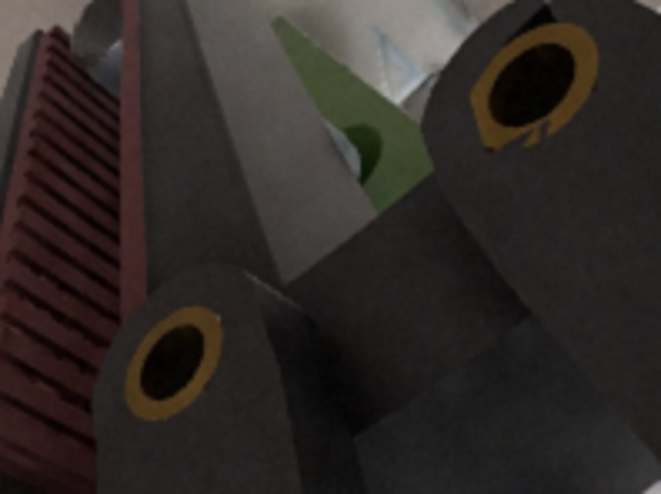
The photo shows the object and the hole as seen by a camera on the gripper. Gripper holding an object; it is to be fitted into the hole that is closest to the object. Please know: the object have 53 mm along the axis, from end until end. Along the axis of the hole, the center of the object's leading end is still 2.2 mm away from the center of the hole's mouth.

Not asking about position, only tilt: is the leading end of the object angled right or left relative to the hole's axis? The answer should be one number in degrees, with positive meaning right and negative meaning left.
8.2

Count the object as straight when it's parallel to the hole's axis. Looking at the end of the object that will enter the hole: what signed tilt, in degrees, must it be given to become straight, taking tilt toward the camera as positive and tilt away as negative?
14.6°

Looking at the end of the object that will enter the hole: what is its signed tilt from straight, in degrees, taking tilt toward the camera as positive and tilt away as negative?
-14.6°

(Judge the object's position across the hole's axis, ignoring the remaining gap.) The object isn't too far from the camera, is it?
No, it isn't.

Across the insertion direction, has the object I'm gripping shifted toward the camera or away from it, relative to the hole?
It has shifted toward the camera.
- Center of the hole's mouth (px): (331, 170)
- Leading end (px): (327, 178)
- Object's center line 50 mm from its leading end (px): (121, 30)
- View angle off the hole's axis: 57.0 degrees
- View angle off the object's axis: 42.9 degrees
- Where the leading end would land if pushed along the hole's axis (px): (334, 185)
